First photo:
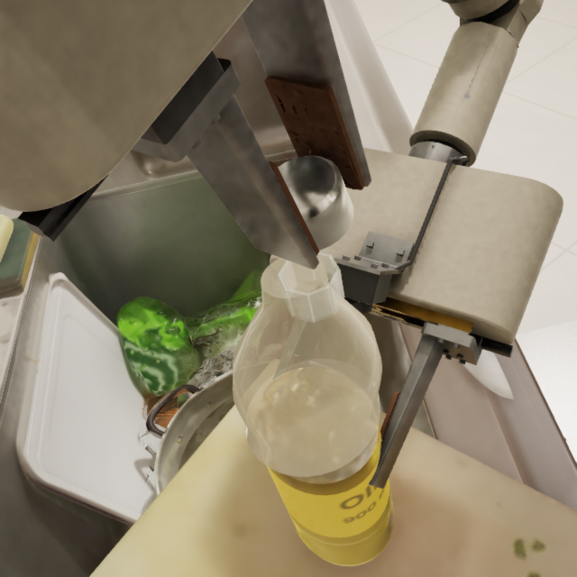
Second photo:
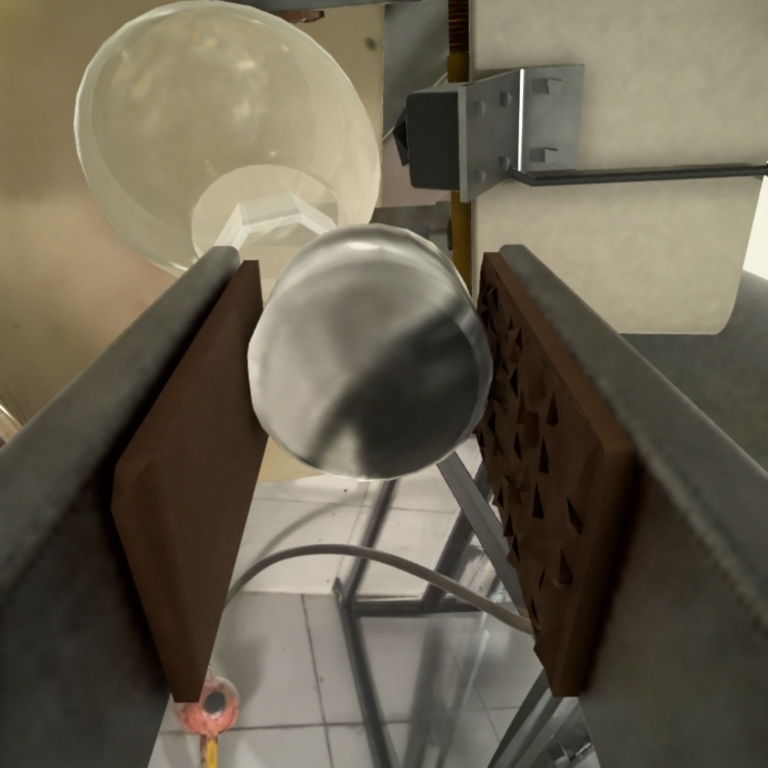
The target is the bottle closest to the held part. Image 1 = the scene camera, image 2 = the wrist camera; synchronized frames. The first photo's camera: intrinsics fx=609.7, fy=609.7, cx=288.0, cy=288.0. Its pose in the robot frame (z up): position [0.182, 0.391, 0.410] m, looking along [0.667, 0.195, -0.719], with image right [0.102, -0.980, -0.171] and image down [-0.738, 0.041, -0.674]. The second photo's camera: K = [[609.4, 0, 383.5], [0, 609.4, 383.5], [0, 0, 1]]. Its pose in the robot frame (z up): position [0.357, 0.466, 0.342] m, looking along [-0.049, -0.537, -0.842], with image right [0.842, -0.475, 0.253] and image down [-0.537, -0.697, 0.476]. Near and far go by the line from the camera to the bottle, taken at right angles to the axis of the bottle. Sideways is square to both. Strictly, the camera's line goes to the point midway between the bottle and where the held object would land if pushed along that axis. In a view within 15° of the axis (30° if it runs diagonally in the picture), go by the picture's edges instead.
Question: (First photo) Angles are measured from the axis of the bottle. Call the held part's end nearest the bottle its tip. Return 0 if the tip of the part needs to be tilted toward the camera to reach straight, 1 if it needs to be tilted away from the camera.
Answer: 0
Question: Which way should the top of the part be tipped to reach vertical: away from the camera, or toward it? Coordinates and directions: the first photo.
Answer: away
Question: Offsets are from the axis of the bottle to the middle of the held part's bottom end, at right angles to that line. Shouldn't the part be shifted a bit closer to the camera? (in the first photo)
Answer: Yes
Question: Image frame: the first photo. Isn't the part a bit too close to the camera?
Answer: No
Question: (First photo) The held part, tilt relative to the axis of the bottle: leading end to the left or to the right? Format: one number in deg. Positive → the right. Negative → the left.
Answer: 10
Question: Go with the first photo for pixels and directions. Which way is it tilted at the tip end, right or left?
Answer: right
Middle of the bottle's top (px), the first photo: [308, 271]
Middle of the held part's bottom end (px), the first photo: [314, 218]
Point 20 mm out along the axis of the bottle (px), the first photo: [300, 234]
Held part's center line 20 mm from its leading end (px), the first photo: [298, 184]
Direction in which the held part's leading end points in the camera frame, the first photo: [0.32, 0.51, 0.80]
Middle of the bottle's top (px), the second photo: [289, 285]
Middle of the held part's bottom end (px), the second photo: [370, 325]
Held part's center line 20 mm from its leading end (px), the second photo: [369, 389]
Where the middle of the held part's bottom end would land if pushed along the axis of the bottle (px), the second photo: [343, 280]
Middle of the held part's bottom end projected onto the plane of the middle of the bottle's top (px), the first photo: [321, 256]
